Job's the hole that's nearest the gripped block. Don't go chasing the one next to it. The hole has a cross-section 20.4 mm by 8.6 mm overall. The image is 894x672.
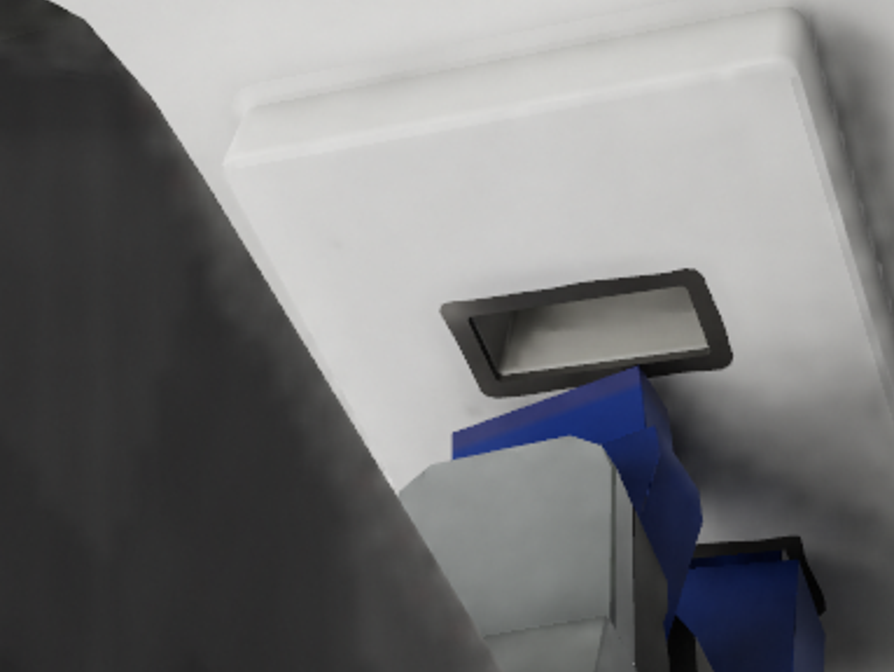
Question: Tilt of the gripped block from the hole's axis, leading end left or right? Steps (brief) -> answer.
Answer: Leading end at (559, 422)
10 mm back along its center line: (564, 507)
If it were straight, that would be at (543, 506)
The difference has a component of 21.4 px right
At about 11.59 px/mm, that's 21.4 / 11.59 = 1.8 mm
Its tail end leans asin(1.8 / 10) = 10° that way, so its leading end points left
So: Left
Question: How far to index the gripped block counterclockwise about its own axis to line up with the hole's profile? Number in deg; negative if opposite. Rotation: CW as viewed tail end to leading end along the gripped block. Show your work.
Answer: Across its leading end, its midline runs from (467, 454) to (654, 388)
Matched to the hole, that would run from (462, 447) to (658, 396)
So it's rolled about 7° counterclockwise
So: -7
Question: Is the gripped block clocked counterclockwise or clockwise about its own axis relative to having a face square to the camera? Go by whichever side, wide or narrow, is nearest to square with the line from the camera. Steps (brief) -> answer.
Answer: Across its leading end, its midline runs from (467, 454) to (654, 388)
Square to the camera, that would run from (456, 428) to (662, 415)
So it's rolled about 23° counterclockwise
So: Counterclockwise
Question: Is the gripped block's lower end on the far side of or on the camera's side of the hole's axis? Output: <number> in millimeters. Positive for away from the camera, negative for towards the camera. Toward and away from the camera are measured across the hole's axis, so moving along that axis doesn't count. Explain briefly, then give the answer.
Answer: Leading end at (559, 422), hole at (588, 335)
Gap along the axis ≈ 3.0 mm
Pushed straight in, it lands at (564, 397)
Its miss has a component of 65.6 px away from the camera
Scale that way ≈ 7.74 px/mm
Offset = 65.6 / 7.74 = 8.5 mm
So: 8.5
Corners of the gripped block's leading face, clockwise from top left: (450, 433), (639, 365), (668, 410), (483, 475)
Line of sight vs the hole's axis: 45 deg
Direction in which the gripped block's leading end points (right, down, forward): [-0.04, -0.65, 0.76]
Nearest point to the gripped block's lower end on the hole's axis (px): (584, 359)
